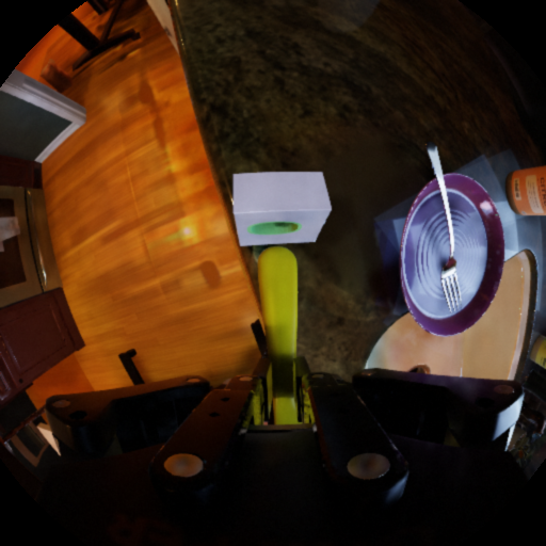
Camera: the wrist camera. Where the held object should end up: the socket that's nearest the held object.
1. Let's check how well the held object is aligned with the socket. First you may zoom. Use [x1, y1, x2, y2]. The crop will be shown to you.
[170, 160, 400, 390]
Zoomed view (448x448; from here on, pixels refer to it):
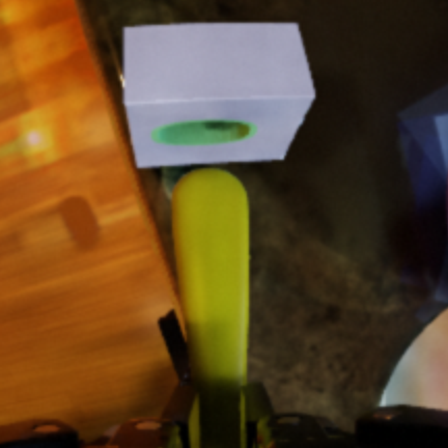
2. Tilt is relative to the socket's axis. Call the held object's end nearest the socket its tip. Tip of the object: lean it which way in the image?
Left
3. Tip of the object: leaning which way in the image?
Right
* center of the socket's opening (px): x=204, y=133
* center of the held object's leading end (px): x=207, y=168
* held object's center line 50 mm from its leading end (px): x=215, y=333
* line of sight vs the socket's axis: 62°
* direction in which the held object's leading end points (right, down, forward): [-0.04, -0.96, 0.29]
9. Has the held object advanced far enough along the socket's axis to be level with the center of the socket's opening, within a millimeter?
no
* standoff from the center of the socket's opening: 11 mm
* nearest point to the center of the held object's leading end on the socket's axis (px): x=207, y=164
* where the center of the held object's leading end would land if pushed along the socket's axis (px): x=204, y=137
